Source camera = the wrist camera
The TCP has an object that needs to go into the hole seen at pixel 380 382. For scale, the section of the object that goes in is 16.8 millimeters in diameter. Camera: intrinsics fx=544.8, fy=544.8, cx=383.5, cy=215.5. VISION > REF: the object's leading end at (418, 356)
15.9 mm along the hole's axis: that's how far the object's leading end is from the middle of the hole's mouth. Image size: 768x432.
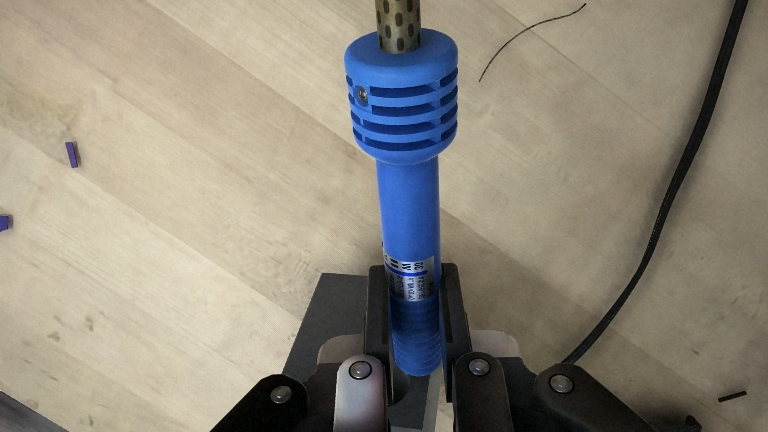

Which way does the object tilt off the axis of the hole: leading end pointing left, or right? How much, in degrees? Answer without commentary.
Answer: 1° right
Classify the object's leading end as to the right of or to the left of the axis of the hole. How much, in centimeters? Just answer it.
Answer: 1.44 cm right
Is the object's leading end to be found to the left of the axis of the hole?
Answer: no
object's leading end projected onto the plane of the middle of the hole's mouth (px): (419, 384)
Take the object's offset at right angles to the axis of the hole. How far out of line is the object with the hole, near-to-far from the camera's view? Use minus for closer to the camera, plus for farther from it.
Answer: -2.4 mm
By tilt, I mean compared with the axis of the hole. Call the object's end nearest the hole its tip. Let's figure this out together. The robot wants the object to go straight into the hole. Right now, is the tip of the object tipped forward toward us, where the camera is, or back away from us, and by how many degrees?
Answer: Back away from us, 2 degrees.
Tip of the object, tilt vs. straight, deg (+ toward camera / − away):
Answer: -2°
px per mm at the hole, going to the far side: 2.3
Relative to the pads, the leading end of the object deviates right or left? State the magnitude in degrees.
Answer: 1° right
